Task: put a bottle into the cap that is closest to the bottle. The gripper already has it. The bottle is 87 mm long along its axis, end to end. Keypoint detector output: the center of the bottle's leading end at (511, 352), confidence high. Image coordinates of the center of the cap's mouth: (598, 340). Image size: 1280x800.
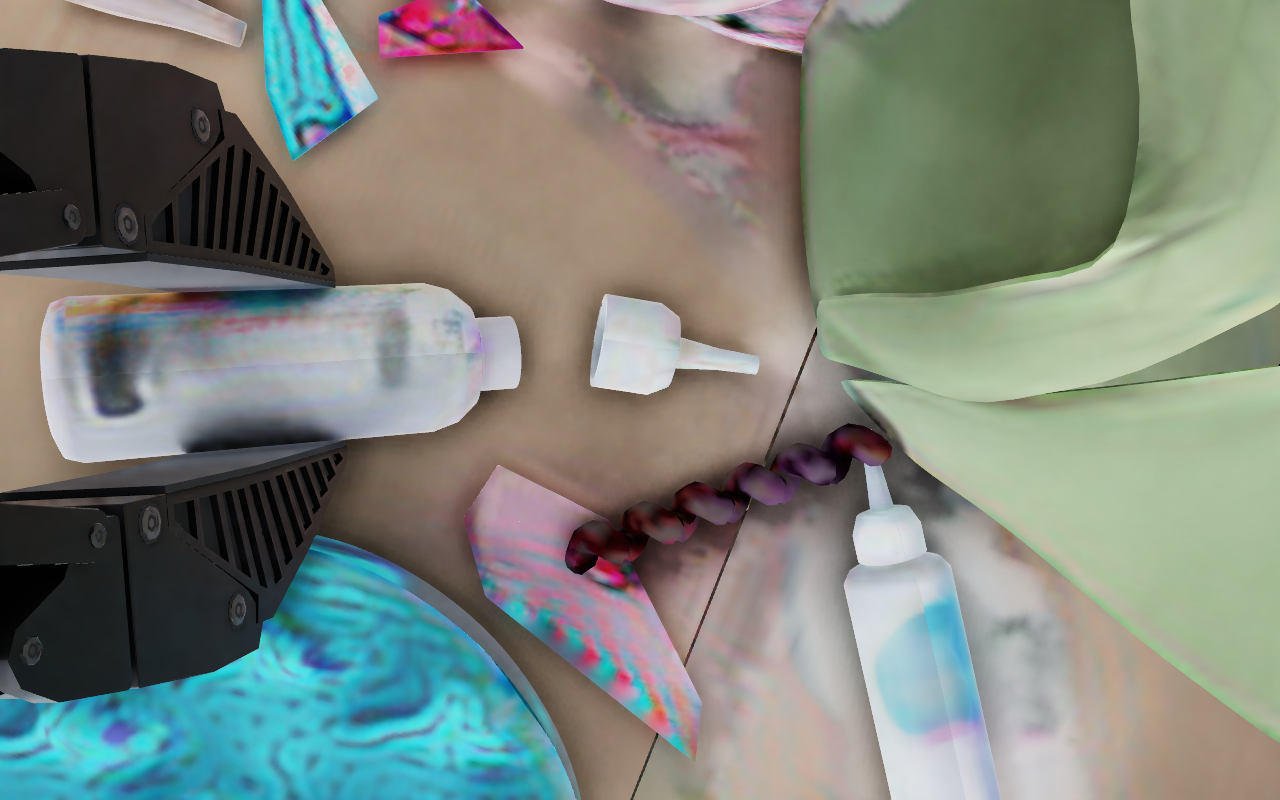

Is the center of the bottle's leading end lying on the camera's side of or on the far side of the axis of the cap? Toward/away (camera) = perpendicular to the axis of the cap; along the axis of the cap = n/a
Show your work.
Leading end at (511, 352), cap at (598, 340)
Gap along the axis ≈ 17.5 mm
Pushed straight in, it lands at (592, 364)
Its miss has a component of 2.4 px away from the camera
Scale that way ≈ 0.47 px/mm
Offset = 2.4 / 0.47 = 5.1 mm
Answer: far side
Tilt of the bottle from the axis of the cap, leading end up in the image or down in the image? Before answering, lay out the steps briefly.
Leading end at (511, 352)
50 mm back along its center line: (264, 368)
If it were straight, that would be at (271, 314)
The difference has a component of 51.6 px down in the image
At about 4.94 px/mm, that's 51.6 / 4.94 = 10.4 mm
Its back end leans asin(10.4 / 50) = 12° that way, so its leading end points up in the image
Answer: up
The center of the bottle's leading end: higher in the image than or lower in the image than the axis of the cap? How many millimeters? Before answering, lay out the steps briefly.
Leading end at (511, 352), cap at (598, 340)
Gap along the axis ≈ 17.5 mm
Pushed straight in, it lands at (592, 364)
Its miss has a component of 25.4 px down in the image
Scale that way ≈ 4.66 px/mm
Offset = 25.4 / 4.66 = 5.5 mm
Answer: lower, 5.5 mm
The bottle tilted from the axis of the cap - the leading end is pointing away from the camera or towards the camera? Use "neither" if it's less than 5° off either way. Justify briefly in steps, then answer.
If it were straight, the bottle would be seen about 89° from end-on
It's seen about 76° from end-on
Its back end leans 89 - 76 = 13° towards the camera, so its leading end points away from the camera
Answer: away
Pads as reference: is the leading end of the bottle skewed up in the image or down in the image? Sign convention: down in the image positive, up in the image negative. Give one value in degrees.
-1
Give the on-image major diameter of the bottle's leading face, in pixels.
72 px
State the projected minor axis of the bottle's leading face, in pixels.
18 px
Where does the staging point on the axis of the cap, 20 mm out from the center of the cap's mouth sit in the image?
(504, 325)
